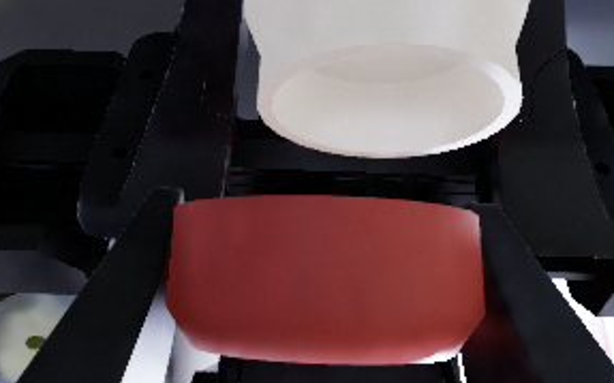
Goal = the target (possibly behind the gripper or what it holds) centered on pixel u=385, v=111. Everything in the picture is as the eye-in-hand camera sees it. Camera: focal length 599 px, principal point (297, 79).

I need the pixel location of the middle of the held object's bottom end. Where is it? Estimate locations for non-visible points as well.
(323, 216)
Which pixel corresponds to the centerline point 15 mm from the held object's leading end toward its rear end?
(322, 331)
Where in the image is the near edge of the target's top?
(393, 43)
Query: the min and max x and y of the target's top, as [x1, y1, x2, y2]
[257, 45, 523, 157]
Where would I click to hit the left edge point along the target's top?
(256, 111)
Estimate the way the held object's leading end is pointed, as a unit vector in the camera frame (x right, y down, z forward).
[0.03, -0.94, 0.33]
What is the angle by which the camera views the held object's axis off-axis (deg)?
84 degrees
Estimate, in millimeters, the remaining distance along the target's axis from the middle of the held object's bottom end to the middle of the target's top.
10.9 mm
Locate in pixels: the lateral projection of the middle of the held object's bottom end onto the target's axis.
(387, 192)
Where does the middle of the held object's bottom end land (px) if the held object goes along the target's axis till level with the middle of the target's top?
(325, 144)
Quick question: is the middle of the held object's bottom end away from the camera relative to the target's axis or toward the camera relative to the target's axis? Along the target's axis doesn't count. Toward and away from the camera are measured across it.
Away
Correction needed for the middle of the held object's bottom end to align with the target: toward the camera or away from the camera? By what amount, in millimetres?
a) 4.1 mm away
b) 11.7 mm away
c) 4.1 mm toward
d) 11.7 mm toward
d
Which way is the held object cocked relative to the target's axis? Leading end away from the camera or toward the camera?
Toward
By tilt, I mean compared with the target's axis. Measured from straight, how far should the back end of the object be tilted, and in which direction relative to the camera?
9°, toward the camera
